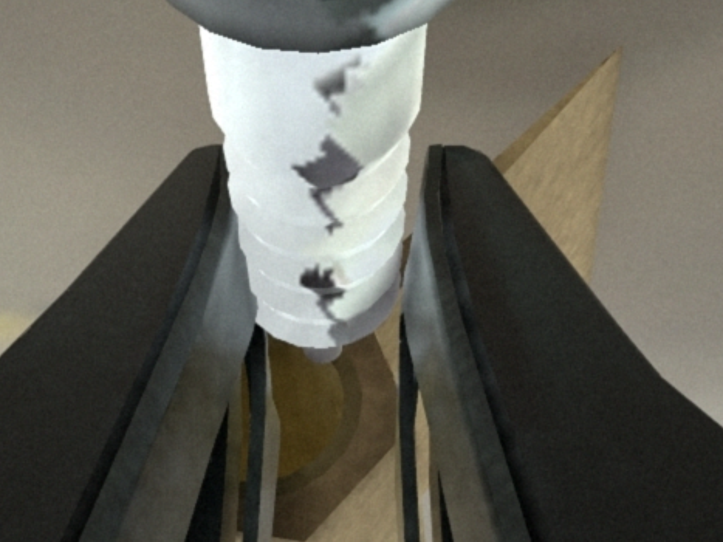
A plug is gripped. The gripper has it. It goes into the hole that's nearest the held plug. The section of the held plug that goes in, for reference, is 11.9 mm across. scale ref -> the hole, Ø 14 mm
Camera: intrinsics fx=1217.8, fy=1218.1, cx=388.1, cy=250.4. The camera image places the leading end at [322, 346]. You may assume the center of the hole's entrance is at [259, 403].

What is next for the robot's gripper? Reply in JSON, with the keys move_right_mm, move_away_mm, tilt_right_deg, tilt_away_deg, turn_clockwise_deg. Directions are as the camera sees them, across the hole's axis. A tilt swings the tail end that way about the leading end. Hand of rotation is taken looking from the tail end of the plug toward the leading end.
{"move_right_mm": -5.9, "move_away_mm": 2.8, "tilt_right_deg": -5, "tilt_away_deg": 2, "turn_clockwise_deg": 0}
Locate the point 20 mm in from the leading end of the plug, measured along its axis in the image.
[317, 180]
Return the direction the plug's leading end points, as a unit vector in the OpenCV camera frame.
[-0.03, 0.57, 0.82]
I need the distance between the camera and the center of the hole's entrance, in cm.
10.3 cm
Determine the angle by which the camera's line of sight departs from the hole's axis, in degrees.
30
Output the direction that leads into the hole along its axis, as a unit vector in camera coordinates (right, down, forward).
[0.06, 0.58, 0.81]
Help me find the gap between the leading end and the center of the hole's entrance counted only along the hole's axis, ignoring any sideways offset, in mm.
10.9
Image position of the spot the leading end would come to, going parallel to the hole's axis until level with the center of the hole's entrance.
[335, 414]
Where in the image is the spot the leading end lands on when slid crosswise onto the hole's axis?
[239, 334]
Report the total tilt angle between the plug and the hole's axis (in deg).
5
